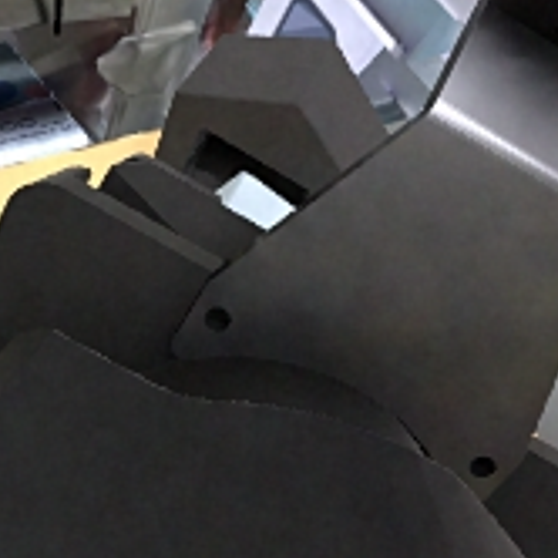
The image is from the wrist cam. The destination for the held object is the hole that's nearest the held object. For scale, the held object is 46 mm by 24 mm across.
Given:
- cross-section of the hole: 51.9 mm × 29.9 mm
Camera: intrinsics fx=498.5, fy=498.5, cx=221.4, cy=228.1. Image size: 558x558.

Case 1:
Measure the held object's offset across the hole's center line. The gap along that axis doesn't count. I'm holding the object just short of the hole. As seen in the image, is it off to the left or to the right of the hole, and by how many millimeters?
To the right, 15.1 mm
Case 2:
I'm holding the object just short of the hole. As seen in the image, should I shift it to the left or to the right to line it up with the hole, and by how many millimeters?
To the left, 15.1 mm
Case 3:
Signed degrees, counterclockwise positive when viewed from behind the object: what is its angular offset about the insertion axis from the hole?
-13.0
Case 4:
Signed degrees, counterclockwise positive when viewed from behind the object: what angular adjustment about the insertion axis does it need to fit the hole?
+13.0
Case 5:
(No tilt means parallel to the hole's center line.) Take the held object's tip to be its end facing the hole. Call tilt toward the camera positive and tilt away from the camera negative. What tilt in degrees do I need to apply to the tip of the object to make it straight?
-10.0°
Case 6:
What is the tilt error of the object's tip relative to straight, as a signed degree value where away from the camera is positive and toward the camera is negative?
-10.0°
